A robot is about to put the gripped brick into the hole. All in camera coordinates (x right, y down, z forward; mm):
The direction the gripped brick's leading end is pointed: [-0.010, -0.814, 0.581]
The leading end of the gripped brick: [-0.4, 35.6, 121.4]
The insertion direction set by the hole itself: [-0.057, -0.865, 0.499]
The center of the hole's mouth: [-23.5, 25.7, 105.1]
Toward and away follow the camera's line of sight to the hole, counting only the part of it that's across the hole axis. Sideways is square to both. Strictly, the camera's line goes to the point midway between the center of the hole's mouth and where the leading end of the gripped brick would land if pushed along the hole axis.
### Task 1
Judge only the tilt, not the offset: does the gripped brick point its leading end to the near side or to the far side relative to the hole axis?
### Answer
far side
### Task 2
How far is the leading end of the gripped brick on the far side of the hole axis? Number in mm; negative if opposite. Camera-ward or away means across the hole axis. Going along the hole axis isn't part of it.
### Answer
16.9
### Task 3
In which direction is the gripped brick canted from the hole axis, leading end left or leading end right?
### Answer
right
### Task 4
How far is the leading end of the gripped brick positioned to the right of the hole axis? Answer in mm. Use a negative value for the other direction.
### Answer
24.6
